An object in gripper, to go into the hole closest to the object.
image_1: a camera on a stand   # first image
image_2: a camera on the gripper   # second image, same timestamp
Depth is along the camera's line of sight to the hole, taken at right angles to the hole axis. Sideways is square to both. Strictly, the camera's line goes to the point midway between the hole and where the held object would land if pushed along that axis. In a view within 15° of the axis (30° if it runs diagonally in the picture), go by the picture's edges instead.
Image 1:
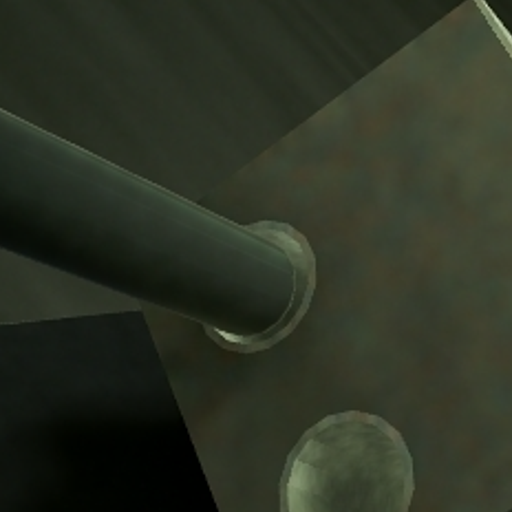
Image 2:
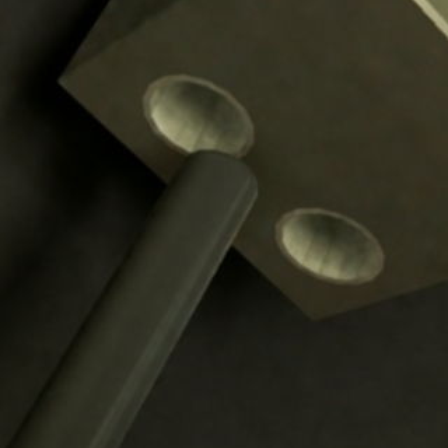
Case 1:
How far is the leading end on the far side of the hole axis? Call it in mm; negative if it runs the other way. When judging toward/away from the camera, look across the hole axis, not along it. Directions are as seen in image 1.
-6.5

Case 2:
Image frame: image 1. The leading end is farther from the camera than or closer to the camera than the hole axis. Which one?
Closer

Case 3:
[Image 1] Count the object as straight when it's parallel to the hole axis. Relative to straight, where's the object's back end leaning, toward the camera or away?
It's leaning away from the camera.

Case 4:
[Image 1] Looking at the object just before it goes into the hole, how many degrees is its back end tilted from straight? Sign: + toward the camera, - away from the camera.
-3°

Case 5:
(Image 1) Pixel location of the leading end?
[263, 292]

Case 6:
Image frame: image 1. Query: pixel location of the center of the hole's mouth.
[255, 285]

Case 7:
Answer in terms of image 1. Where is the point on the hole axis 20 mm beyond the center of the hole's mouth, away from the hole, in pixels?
[144, 221]

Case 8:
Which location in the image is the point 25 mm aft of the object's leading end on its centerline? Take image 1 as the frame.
[91, 218]

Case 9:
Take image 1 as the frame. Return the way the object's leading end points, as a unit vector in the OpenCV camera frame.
[0.47, 0.27, 0.84]

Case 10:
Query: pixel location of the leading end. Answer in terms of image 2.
[225, 170]

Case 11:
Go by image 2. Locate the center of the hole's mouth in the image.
[197, 120]

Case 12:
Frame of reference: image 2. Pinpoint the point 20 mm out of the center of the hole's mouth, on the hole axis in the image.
[142, 223]

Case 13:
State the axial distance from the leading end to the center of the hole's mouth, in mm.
5.9 mm

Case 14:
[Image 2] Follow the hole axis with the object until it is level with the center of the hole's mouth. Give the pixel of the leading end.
[240, 140]

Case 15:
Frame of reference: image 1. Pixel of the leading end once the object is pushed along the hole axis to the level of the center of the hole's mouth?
[293, 309]

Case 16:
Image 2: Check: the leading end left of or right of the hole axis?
Right
